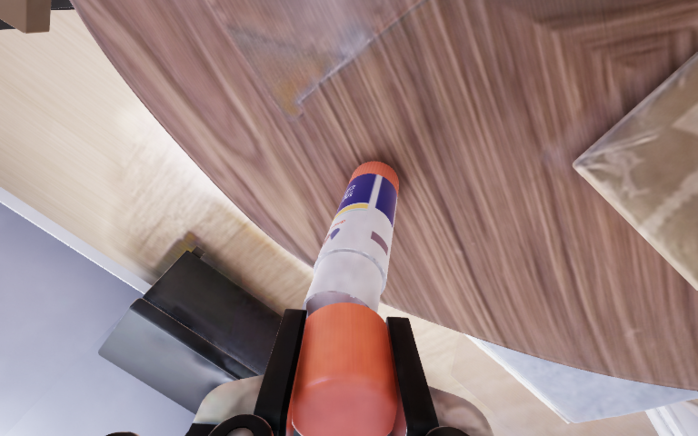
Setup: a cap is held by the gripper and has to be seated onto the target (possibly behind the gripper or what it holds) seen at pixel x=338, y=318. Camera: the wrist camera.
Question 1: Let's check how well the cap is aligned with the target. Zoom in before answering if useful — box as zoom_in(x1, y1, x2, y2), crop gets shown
zoom_in(260, 216, 480, 436)
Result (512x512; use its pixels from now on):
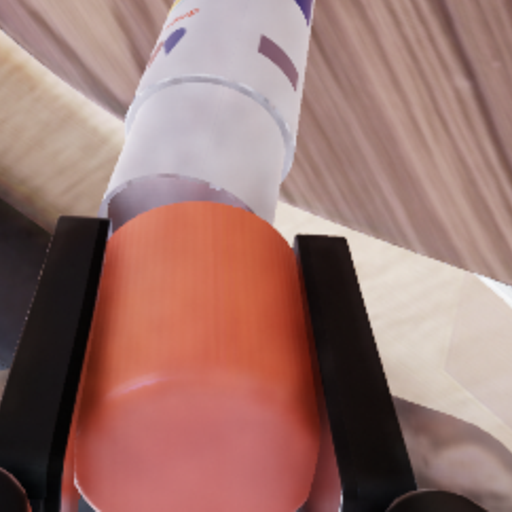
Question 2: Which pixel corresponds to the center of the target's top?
[181, 239]
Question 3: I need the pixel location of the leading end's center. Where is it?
[197, 281]
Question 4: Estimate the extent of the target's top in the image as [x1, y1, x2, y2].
[96, 173, 269, 297]
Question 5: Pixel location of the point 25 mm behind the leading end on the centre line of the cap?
[197, 464]
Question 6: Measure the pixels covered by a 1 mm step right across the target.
7.4
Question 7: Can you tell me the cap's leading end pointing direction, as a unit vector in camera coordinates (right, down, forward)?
[-0.01, -0.42, 0.91]
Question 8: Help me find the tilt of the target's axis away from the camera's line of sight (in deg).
50 degrees
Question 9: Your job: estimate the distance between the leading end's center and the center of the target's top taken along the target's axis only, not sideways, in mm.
5 mm
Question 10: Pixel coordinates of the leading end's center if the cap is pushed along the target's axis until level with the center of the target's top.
[203, 253]
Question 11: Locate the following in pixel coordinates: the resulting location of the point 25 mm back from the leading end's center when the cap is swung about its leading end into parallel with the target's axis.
[150, 477]
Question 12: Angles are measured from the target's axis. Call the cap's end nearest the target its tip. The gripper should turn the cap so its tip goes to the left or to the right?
So the tip goes to the right.
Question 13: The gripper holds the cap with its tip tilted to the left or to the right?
The tip is tilted to the left.
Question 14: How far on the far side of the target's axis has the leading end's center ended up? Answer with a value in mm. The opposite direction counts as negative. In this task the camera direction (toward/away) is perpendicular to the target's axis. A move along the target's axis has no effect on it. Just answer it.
2
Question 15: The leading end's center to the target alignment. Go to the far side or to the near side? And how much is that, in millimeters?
Near side, 2 mm
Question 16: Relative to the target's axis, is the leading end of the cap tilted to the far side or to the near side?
Far side
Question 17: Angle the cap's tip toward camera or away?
toward
